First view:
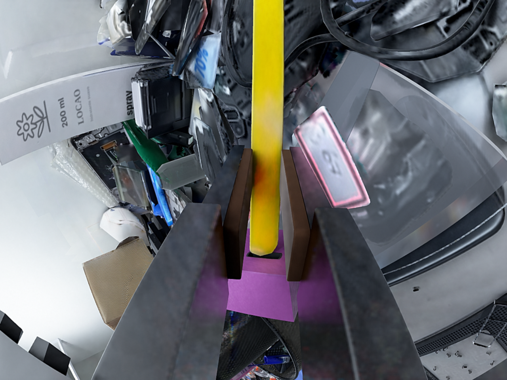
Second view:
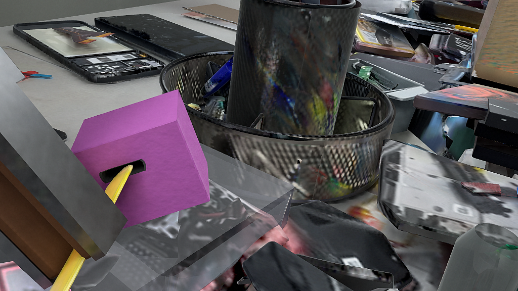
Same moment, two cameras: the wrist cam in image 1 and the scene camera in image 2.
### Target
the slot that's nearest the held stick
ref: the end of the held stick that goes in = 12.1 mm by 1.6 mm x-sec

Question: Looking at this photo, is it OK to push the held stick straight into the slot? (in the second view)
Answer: No. Swing the held stick's rear end 10° right and 7° towards the camera, pivoting on its leading end. Turn it 26° clockwise, as seen from its rear end. Then slide it straight in.
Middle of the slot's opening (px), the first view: (264, 255)
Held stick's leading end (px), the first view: (262, 255)
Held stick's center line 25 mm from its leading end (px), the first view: (264, 205)
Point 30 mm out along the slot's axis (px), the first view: (251, 192)
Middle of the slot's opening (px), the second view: (123, 171)
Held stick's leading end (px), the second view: (124, 169)
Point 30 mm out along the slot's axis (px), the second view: (111, 221)
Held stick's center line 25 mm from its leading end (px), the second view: (99, 214)
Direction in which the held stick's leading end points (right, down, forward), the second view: [0.07, -0.50, 0.86]
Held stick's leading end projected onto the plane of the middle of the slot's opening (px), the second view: (124, 169)
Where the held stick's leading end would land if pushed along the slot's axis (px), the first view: (262, 255)
